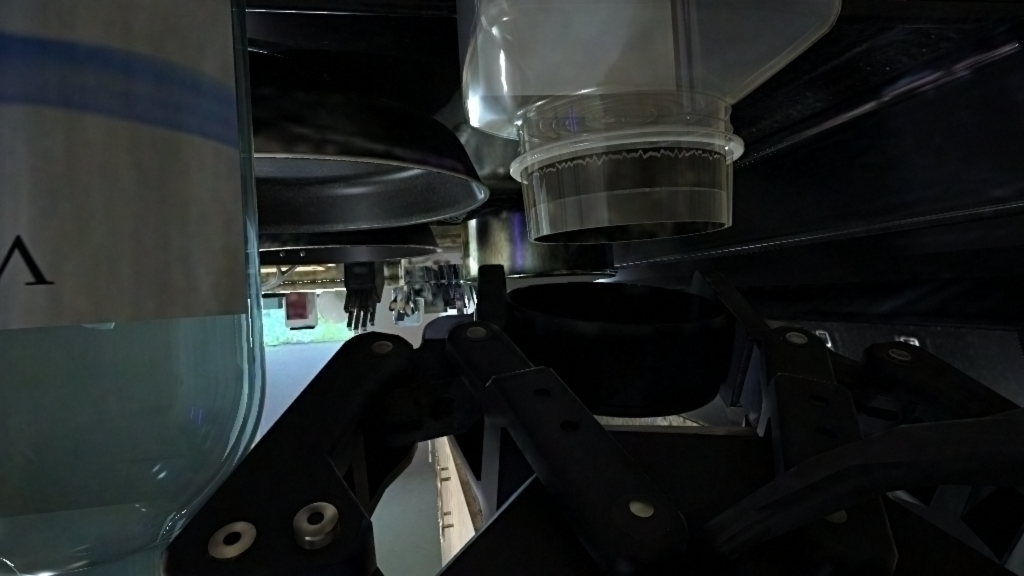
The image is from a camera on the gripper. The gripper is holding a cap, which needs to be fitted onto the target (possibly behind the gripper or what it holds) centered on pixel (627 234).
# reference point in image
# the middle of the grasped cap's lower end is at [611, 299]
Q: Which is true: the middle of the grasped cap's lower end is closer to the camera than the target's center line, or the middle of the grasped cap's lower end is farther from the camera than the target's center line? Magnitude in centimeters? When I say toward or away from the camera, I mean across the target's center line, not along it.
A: Hard to tell from this view: somewhere between 0.60 cm closer and 0.60 cm farther. A closer look or another angle would help.
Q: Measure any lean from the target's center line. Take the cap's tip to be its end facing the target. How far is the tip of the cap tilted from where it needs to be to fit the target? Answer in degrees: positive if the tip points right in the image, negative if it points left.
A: +7°
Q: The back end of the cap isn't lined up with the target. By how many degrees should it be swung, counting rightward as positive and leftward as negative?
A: +7°
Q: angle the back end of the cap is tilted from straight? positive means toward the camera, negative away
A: -10°
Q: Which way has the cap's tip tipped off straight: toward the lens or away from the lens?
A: Toward the lens, by 10°.
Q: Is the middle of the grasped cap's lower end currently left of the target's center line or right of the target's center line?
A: left
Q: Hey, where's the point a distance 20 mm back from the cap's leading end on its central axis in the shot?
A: [607, 376]
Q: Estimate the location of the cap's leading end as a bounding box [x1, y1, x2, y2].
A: [503, 281, 727, 326]
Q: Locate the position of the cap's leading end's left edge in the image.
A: [504, 293]
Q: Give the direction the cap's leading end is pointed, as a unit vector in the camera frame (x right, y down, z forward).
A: [0.03, -0.98, -0.18]
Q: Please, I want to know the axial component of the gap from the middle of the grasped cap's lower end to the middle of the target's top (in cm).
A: 1.60 cm
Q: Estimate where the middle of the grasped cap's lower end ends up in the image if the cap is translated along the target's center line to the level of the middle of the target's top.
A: [608, 236]
